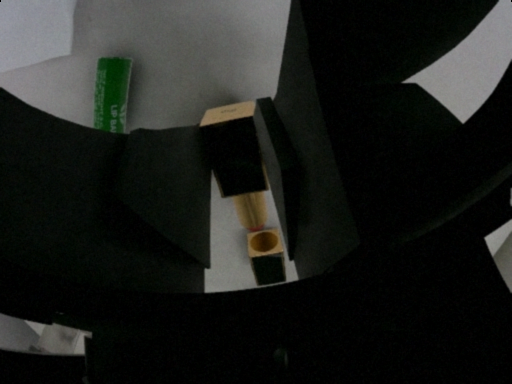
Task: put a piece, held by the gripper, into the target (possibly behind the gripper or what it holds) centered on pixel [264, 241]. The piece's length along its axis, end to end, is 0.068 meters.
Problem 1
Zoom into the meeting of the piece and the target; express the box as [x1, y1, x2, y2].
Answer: [180, 150, 370, 340]
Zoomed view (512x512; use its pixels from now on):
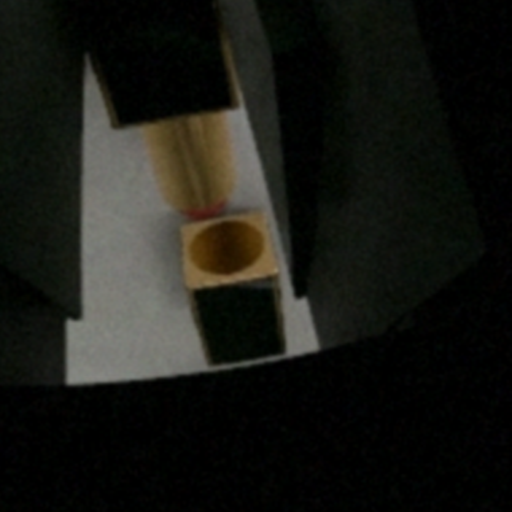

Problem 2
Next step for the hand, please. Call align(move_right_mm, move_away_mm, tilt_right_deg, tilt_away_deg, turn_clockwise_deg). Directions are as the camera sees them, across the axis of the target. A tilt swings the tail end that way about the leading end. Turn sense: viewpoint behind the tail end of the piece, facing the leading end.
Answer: align(3.4, 6.4, 1, 6, 0)

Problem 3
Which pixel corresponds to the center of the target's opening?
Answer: (226, 246)

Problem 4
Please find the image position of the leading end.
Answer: (202, 197)

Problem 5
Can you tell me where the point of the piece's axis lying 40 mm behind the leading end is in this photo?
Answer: (165, 44)

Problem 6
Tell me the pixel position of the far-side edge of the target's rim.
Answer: (221, 221)

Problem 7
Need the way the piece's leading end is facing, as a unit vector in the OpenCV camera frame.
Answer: [0.16, 0.77, 0.61]

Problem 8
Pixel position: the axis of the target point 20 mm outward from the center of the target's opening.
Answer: (214, 186)

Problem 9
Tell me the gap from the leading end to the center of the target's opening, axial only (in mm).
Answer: 22.8 mm

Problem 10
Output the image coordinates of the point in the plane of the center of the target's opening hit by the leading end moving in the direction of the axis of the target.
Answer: (216, 267)
